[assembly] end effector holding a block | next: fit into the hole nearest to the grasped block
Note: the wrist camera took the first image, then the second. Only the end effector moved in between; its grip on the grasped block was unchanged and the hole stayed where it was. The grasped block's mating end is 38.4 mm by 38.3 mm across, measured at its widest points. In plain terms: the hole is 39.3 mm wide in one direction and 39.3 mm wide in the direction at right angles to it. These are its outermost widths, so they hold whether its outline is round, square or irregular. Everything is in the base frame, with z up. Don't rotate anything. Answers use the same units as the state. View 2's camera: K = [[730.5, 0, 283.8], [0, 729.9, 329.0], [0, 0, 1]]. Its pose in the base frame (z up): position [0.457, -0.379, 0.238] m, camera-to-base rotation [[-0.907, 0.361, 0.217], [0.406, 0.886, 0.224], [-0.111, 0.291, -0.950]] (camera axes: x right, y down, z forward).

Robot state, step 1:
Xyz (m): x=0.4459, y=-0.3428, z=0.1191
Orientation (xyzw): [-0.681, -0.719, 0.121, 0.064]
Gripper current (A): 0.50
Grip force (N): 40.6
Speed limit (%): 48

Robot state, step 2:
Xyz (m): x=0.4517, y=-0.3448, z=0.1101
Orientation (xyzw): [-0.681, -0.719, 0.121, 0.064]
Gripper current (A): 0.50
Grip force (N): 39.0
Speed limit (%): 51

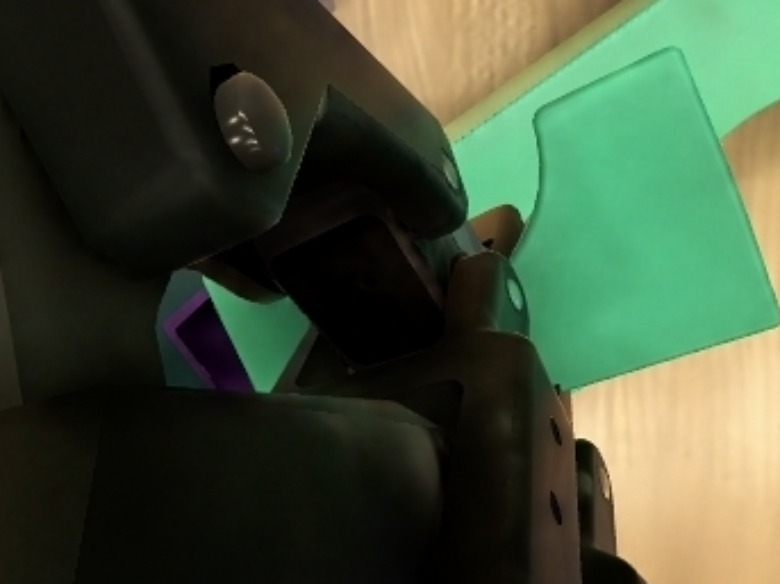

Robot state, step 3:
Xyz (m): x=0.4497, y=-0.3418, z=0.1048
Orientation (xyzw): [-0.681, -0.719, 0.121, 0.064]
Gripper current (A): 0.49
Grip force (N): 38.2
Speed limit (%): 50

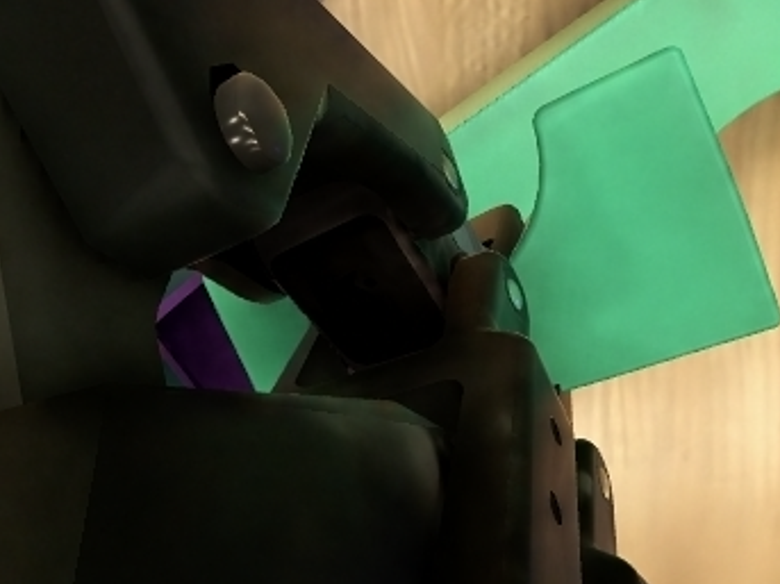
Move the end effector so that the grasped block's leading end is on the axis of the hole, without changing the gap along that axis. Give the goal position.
x=0.4476, y=-0.3400, z=0.0977
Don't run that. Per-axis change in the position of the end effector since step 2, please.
x=-0.0020, y=0.0030, z=-0.0053
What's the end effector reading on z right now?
0.1048 m
